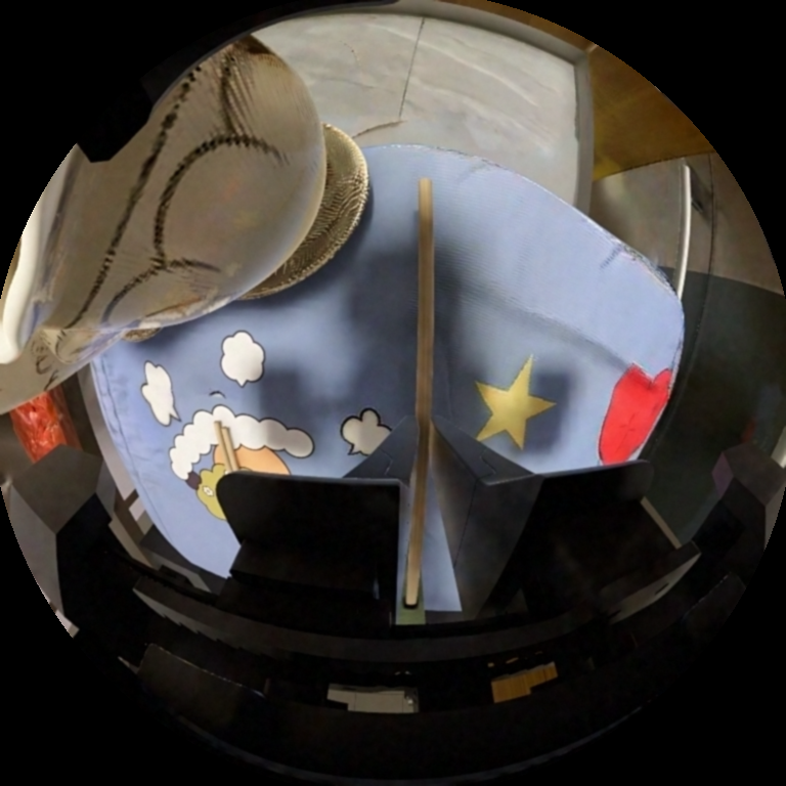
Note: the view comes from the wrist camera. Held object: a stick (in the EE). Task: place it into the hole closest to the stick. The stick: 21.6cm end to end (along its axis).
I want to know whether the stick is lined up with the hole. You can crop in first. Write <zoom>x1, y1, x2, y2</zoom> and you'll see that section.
<zoom>360, 520, 470, 630</zoom>
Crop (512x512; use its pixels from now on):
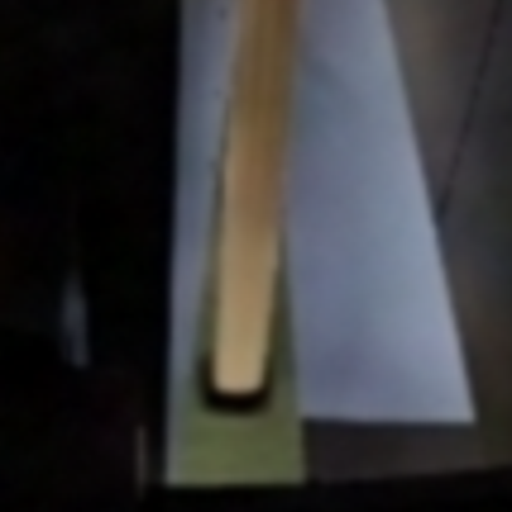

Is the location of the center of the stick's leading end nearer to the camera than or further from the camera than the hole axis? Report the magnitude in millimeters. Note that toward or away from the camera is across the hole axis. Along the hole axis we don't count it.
Further, 0.7 mm

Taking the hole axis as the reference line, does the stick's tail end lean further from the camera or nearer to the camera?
Further

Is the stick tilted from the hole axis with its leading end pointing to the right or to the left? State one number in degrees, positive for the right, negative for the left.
7.0
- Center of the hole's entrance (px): (235, 383)
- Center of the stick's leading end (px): (237, 375)
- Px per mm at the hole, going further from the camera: 6.2
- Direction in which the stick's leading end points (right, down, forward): [0.00, 0.96, 0.29]
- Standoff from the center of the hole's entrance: 1.5 mm
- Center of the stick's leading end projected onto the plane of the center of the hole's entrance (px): (236, 379)
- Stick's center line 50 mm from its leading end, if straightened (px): (298, 204)
